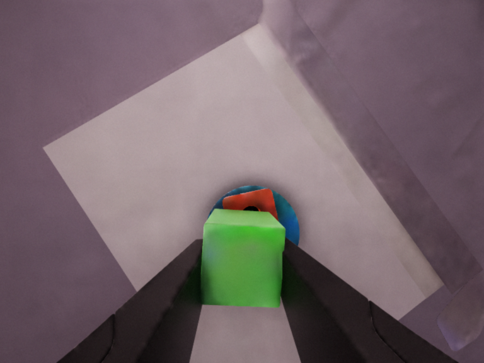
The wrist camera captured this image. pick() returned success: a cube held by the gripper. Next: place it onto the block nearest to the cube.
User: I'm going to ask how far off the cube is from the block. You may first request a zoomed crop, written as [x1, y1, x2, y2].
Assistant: [130, 150, 310, 330]
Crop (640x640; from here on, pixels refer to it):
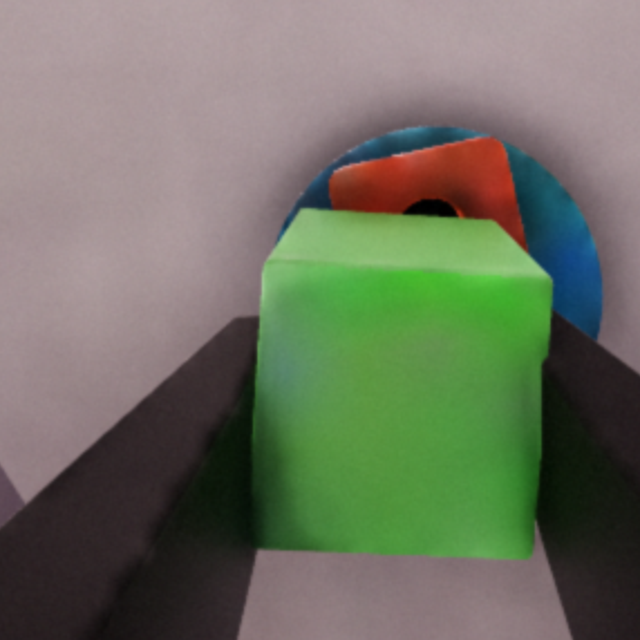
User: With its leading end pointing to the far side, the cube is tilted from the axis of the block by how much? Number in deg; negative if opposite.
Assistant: -4
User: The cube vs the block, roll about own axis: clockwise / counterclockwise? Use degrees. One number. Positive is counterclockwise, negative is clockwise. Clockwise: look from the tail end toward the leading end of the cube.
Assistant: -16
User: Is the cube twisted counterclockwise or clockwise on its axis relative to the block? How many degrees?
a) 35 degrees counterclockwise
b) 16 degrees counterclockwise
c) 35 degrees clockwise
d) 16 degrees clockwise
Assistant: d
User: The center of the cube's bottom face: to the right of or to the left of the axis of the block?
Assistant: Left
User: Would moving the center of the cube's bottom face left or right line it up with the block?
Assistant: Right
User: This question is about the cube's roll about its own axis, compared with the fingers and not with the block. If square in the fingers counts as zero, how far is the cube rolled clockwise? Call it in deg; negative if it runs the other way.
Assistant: 5
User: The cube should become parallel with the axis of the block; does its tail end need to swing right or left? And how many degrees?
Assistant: Right, 1 degree
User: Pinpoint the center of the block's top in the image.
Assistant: (446, 305)
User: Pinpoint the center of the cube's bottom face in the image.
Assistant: (391, 311)
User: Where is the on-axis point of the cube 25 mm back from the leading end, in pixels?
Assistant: (399, 403)
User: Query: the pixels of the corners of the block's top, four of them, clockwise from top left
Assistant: (323, 170), (503, 132), (571, 440), (387, 484)
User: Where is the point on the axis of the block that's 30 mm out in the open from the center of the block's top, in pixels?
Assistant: (487, 394)
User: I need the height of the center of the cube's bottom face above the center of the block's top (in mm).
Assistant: 1.3 mm
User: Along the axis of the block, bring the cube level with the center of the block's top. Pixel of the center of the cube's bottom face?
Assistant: (391, 308)
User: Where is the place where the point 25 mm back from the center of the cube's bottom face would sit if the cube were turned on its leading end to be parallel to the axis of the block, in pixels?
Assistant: (400, 384)
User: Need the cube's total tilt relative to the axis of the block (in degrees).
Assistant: 4 degrees
